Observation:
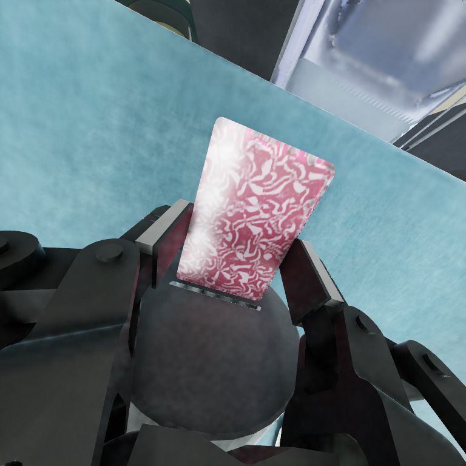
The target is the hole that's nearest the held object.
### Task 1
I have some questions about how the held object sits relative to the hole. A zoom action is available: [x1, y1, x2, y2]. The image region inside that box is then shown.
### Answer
[90, 60, 350, 320]
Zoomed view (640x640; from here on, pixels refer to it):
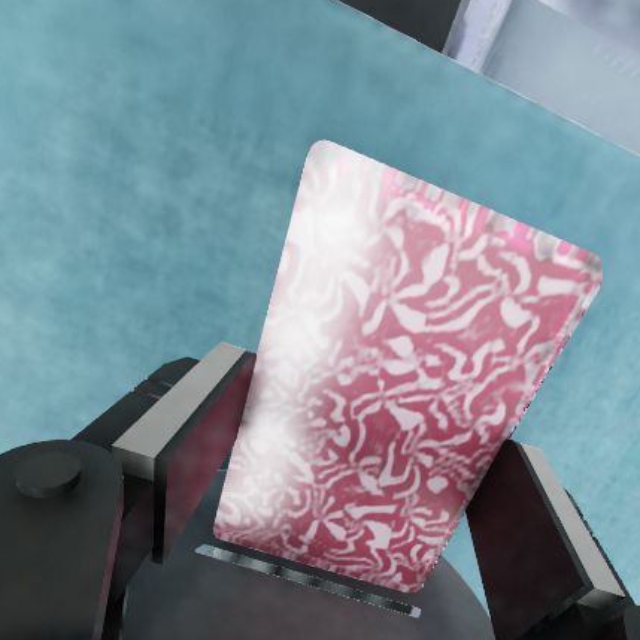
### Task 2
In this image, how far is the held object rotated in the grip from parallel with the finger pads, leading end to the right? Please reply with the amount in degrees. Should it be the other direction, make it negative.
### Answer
-1
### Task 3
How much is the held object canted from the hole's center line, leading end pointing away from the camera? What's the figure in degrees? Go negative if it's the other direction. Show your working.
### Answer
If it were straight, the held object would be seen about 51° from end-on
It's seen about 47° from end-on
Its rear end leans 51 - 47 = 4° nearer to the camera, so its leading end points further from the camera
Answer: 4
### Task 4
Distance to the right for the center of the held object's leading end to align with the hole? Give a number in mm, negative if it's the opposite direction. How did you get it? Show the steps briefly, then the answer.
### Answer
Leading end at (318, 567), hole at (313, 581)
Gap along the axis ≈ 5.0 mm
Pushed straight in, it lands at (312, 581)
Its miss has a component of 0.8 px to the left
Scale that way ≈ 3.63 px/mm
Offset = 0.8 / 3.63 = 0.2 mm
Answer: 0.2
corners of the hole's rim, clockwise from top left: (208, 545), (412, 606), (414, 616), (203, 554)
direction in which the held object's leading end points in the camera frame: [-0.35, 0.87, 0.36]
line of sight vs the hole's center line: 49°
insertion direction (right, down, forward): [-0.35, 0.89, 0.30]
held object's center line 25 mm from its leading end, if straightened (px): (351, 490)
